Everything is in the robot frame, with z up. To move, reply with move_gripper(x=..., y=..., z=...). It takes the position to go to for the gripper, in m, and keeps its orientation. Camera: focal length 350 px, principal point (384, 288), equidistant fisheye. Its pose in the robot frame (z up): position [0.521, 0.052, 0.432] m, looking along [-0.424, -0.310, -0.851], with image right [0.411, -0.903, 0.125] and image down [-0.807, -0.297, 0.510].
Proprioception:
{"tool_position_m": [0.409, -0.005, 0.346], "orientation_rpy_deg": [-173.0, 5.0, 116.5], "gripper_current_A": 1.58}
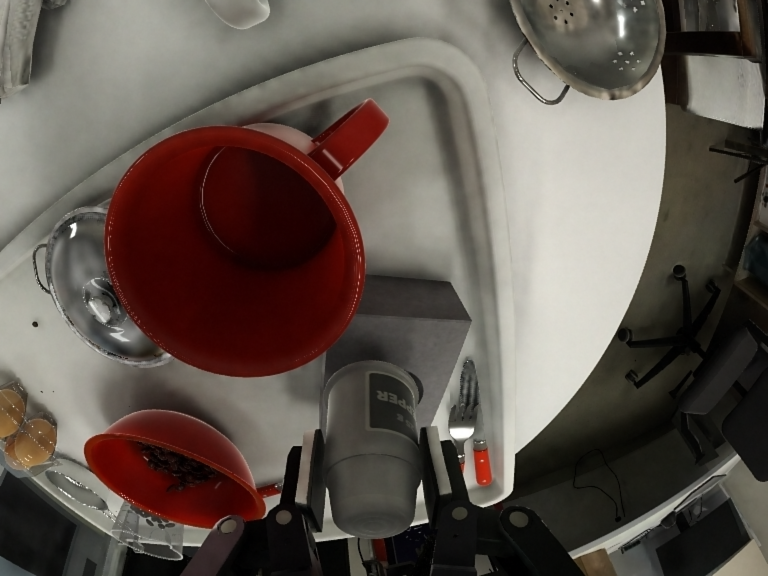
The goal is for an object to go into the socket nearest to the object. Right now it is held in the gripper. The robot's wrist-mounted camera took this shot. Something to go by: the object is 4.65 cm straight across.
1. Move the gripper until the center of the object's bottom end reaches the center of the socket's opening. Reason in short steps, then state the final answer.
Now at [0.409, -0.005, 0.346]
Move by [-0.018, -0.017, -0.020]
x: 0.409 - 0.018 = 0.391
y: -0.005 - 0.017 = -0.022
z: 0.346 - 0.020 = 0.326
Answer: move_gripper(x=0.391, y=-0.022, z=0.326)
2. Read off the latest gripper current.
1.58 A
